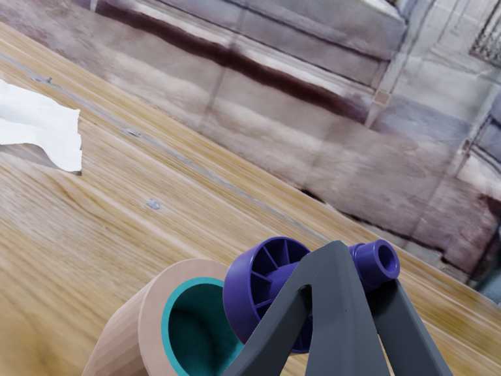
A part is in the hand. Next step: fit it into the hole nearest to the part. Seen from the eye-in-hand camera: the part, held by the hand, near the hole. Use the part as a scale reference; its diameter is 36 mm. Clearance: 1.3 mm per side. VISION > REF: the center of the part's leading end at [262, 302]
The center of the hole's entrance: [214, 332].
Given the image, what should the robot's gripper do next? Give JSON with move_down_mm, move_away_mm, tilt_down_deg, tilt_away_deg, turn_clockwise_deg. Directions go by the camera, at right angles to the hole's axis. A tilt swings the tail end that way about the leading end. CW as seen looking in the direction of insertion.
{"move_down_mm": 0.5, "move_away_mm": 0.5, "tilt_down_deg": -7, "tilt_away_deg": 1, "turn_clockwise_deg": 0}
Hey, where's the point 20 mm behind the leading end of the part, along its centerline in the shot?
[304, 287]
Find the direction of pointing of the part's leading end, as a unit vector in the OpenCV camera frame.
[-0.62, 0.41, 0.67]
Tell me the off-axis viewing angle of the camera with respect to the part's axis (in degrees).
42
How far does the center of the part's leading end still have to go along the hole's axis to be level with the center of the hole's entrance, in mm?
32 mm
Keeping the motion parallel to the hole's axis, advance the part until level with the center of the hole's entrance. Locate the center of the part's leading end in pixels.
[212, 331]
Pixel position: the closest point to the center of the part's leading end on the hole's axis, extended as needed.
[264, 303]
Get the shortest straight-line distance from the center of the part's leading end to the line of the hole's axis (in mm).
1
